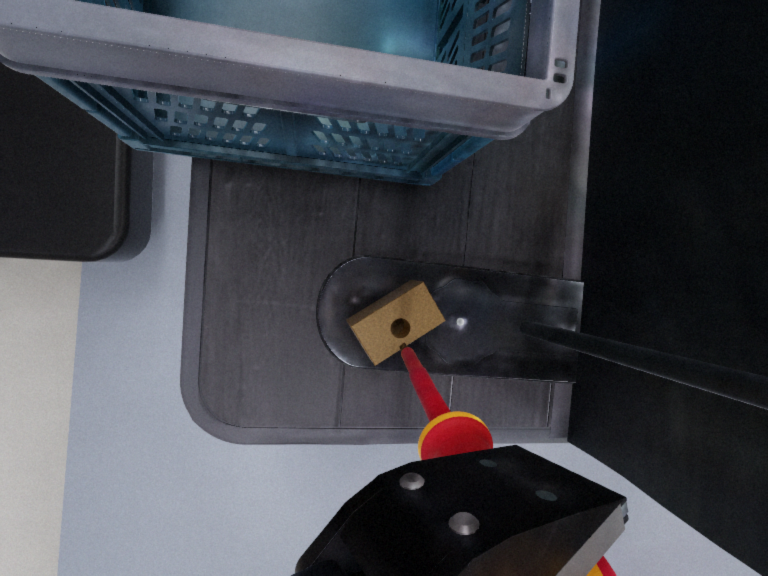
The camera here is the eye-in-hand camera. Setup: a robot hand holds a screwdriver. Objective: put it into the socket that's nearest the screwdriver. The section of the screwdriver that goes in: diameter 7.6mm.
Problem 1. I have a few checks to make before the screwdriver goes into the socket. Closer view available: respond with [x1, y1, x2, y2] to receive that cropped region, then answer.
[360, 280, 460, 380]
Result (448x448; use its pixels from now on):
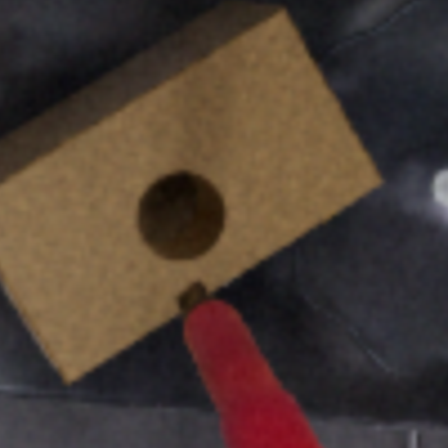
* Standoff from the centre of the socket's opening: 6.3 mm
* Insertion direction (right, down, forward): [-0.19, -0.05, 0.98]
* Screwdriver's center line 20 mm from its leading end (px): (217, 340)
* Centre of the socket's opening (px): (181, 216)
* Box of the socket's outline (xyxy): [136, 171, 225, 261]
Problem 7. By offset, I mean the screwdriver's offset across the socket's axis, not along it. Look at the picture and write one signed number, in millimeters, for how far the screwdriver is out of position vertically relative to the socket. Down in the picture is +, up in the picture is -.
+9.0 mm
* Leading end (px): (191, 288)
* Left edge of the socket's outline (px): (136, 217)
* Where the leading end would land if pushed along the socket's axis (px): (181, 280)
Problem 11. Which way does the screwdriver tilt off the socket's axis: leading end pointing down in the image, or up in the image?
Up
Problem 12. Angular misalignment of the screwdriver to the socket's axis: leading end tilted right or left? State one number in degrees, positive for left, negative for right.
-4
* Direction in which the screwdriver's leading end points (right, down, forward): [-0.12, -0.19, 0.97]
